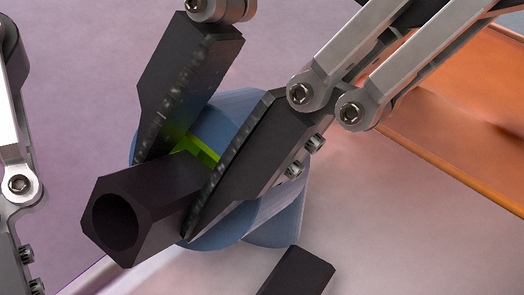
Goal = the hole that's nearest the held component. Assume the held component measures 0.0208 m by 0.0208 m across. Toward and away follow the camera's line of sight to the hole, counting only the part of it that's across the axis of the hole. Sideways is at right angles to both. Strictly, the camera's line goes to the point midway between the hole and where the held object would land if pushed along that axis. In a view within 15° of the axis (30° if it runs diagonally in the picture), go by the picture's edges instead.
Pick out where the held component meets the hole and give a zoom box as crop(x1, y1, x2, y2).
crop(80, 100, 260, 280)
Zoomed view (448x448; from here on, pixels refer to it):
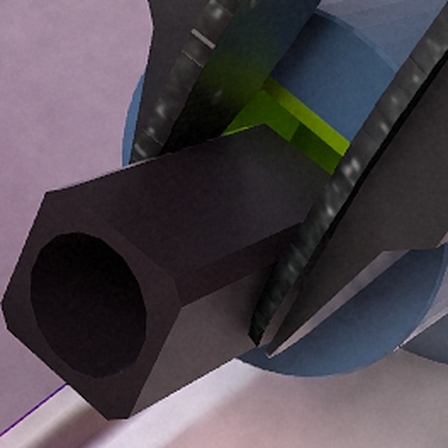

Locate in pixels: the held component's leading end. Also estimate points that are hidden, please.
(287, 216)

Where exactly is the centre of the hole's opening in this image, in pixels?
(275, 193)

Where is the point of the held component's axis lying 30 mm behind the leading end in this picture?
(140, 282)

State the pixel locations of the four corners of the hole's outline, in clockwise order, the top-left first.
(251, 80), (374, 182), (298, 305), (183, 203)

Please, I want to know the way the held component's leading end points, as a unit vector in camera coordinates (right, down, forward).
[0.46, -0.19, 0.87]

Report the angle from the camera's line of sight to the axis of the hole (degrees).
36°

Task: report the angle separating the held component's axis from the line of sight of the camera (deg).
38°

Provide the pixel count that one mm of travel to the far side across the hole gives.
6.0

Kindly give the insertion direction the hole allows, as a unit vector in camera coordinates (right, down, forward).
[0.44, -0.19, 0.88]

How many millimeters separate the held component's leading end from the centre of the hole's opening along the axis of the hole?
1.5 mm

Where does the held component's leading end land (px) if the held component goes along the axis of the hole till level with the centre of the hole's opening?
(293, 214)

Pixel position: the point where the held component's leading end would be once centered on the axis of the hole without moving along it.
(268, 196)

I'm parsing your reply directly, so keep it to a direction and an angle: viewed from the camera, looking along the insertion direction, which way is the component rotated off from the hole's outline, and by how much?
counterclockwise 3°

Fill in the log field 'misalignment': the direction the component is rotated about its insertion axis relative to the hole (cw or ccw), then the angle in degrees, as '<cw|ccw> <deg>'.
ccw 3

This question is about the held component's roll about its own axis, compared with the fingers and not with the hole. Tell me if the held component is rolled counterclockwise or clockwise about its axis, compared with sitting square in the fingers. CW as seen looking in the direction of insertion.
counterclockwise

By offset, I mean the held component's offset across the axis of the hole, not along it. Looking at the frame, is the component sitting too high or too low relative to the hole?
Too low

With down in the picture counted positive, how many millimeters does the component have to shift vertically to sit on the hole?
-3.6 mm

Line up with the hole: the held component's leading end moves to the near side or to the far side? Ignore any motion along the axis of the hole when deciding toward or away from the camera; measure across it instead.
far side

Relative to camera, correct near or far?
Far

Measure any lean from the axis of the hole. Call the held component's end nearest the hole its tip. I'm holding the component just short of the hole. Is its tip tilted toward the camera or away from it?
Toward the camera.

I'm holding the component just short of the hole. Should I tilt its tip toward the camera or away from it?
Away from the camera.

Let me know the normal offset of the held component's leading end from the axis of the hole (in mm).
3.9 mm
